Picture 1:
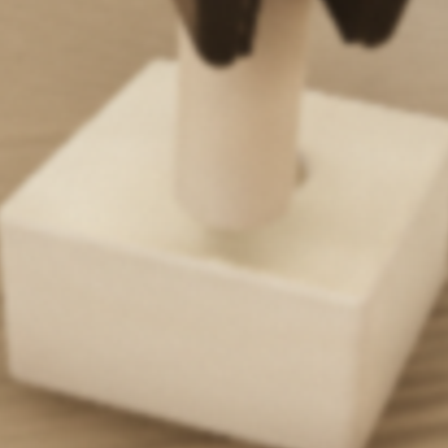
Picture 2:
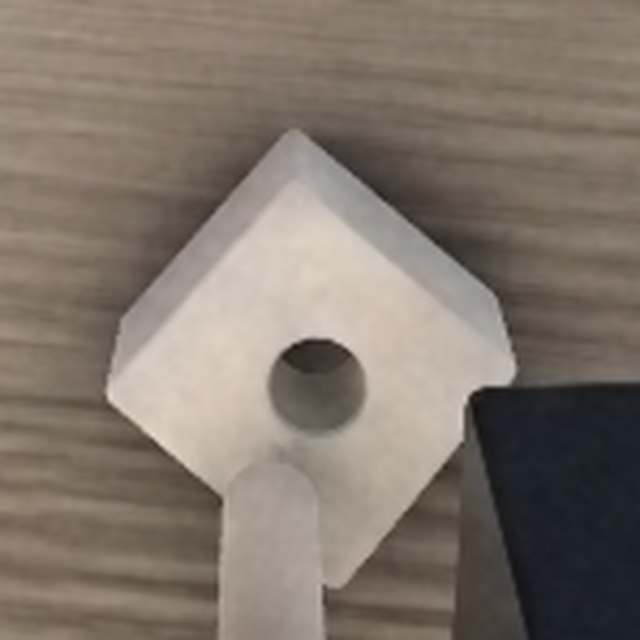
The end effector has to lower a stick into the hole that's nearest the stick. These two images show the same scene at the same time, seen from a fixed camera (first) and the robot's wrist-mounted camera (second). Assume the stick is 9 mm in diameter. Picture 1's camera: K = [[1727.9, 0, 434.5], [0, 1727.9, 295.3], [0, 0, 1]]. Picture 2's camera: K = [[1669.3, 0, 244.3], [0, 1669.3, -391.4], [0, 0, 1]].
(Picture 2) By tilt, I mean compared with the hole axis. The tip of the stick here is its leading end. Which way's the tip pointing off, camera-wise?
Toward the camera.
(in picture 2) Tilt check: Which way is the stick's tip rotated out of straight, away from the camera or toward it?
The tip is rotated 5° toward the camera.
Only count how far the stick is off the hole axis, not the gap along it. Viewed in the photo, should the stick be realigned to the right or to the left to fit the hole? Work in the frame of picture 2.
Right
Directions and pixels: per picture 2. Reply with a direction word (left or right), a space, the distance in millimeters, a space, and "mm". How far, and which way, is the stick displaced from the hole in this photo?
left 4.7 mm
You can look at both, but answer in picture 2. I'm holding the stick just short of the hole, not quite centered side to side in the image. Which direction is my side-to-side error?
Leftward.
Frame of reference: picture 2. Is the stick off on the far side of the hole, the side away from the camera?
Yes
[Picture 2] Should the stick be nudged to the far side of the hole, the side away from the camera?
No
